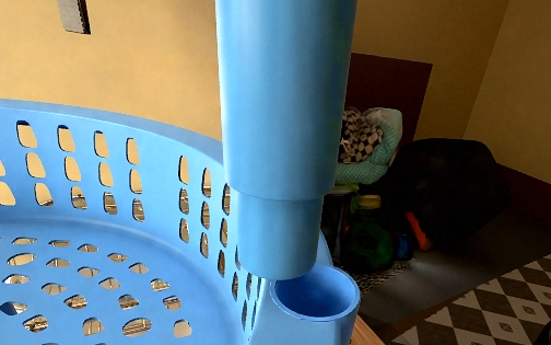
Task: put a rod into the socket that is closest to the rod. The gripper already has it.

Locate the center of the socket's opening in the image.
(315, 288)
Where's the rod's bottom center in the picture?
(277, 258)
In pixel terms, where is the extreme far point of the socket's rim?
(316, 265)
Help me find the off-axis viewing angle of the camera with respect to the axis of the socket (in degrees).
50
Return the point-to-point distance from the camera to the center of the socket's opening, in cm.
8.3 cm
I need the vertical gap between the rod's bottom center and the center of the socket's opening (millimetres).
9.4
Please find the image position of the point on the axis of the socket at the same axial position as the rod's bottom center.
(319, 257)
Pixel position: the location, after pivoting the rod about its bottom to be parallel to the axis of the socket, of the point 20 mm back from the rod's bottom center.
(282, 173)
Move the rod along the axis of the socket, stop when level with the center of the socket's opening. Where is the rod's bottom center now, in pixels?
(276, 290)
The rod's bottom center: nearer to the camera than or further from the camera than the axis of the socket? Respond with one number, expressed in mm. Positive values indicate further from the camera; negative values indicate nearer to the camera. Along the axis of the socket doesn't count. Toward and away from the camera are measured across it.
-2.1
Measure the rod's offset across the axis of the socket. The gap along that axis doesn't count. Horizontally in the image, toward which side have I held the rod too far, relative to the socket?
The left.
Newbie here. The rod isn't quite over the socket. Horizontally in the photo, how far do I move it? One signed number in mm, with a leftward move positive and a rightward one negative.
-9.5 mm
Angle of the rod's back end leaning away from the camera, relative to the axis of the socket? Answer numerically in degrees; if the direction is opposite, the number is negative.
3
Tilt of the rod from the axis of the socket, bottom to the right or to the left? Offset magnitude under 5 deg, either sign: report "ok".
ok
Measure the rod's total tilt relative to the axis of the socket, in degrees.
3
